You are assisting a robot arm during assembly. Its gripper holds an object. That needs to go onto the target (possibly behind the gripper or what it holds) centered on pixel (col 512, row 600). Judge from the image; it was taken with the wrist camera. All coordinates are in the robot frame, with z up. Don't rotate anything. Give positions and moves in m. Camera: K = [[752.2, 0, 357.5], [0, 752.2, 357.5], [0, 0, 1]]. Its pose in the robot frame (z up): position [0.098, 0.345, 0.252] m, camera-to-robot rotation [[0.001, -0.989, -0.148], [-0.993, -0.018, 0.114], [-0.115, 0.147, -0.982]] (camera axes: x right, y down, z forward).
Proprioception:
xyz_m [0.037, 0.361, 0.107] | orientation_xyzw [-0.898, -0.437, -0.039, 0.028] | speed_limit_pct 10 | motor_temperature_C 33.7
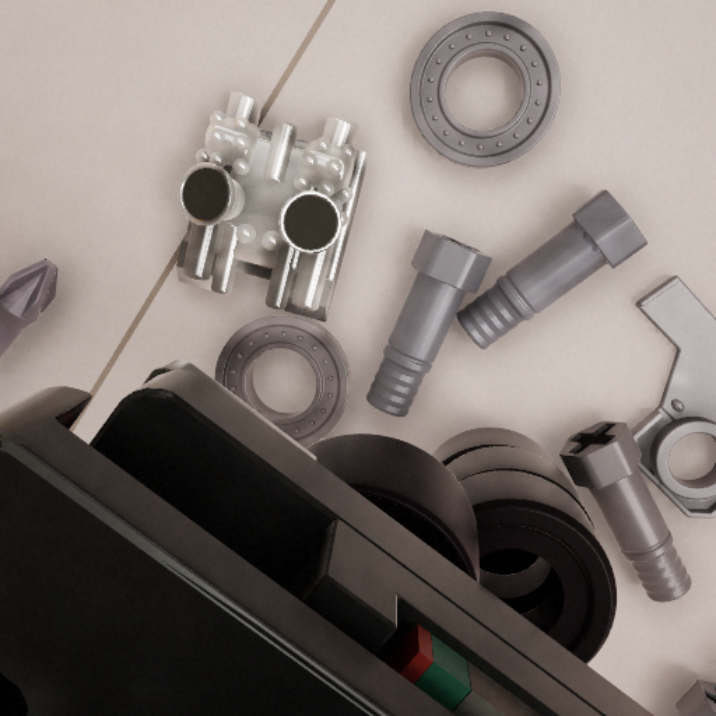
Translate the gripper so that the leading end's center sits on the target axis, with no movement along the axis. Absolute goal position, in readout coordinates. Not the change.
[0.019, 0.330, 0.107]
